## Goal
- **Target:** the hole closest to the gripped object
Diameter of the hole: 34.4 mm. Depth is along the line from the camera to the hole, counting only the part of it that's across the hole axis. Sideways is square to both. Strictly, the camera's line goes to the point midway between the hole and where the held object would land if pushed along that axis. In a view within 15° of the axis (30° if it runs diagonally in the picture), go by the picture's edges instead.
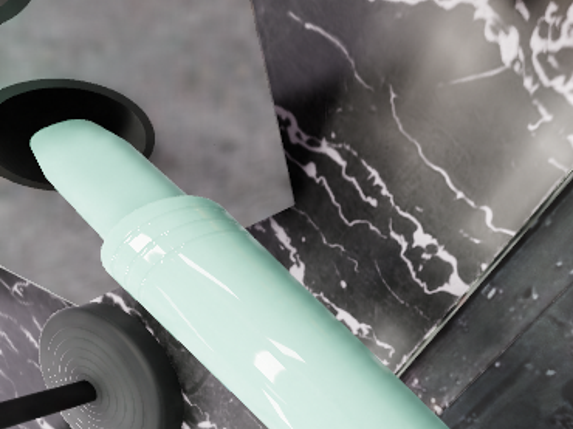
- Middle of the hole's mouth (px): x=74, y=141
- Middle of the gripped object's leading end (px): x=70, y=142
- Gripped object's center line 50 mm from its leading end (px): x=209, y=276

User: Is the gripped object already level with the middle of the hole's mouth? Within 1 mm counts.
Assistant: No
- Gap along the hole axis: 6.2 mm
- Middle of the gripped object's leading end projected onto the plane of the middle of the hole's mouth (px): x=54, y=124

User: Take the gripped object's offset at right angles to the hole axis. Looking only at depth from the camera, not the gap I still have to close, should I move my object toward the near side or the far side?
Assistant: Toward the far side.

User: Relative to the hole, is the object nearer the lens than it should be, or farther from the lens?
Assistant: Nearer

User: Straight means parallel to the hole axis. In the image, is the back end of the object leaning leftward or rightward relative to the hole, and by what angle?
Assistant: Rightward, 5°

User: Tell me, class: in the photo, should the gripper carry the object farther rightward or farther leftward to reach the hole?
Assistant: It should carry it farther rightward.

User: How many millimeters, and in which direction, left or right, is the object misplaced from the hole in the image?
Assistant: 1.0 mm, left
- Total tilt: 5°
